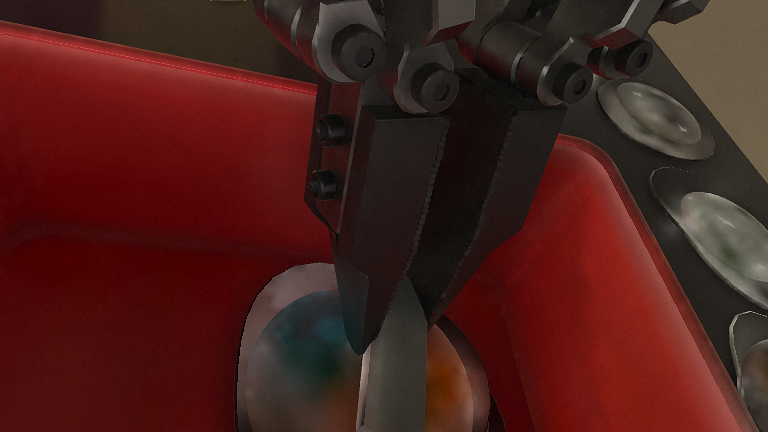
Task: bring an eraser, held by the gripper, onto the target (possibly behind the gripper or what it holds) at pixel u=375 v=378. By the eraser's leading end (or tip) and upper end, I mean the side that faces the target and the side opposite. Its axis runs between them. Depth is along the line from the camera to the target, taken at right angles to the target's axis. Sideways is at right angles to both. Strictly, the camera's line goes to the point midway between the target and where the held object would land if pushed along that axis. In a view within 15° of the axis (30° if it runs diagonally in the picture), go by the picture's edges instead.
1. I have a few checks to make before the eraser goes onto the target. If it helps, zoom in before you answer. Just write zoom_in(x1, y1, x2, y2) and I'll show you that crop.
zoom_in(200, 122, 510, 432)
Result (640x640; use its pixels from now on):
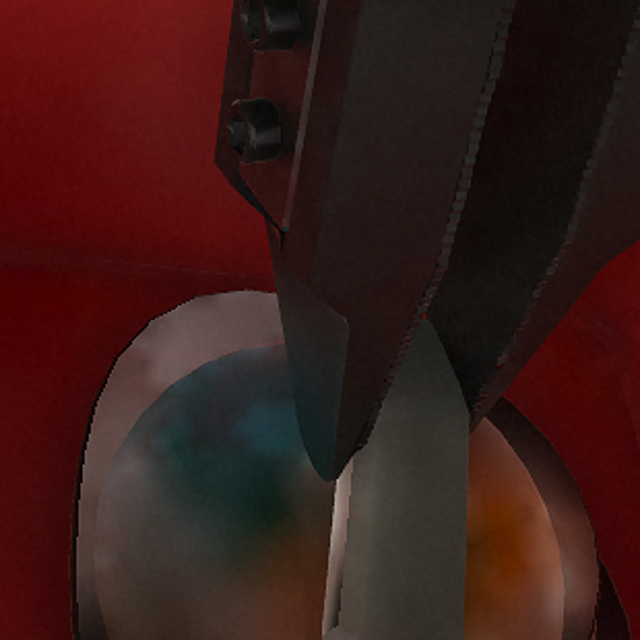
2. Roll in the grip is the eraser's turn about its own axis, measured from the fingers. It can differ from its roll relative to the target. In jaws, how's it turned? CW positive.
+27°
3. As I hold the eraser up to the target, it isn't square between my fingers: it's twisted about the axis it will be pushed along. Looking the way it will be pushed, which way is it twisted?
Clockwise
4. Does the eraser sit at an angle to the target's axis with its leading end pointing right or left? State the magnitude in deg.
Left, 6 degrees
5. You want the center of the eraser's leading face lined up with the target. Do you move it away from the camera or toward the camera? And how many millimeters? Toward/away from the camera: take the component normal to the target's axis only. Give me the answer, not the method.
Away, 0.2 mm
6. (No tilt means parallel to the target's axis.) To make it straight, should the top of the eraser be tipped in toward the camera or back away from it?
It should be tipped 5 degrees back away from the camera.
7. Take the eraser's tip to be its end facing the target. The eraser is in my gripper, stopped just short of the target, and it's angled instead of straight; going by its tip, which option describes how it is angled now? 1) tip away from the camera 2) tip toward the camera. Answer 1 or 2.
1
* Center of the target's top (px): (362, 528)
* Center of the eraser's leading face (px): (386, 495)
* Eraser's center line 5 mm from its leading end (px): (403, 479)
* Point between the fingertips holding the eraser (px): (377, 460)
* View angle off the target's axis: 31 degrees
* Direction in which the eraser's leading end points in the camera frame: [-0.35, 0.53, 0.77]
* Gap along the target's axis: 8.8 mm
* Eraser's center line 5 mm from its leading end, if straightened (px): (401, 473)
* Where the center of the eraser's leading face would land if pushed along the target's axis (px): (362, 530)
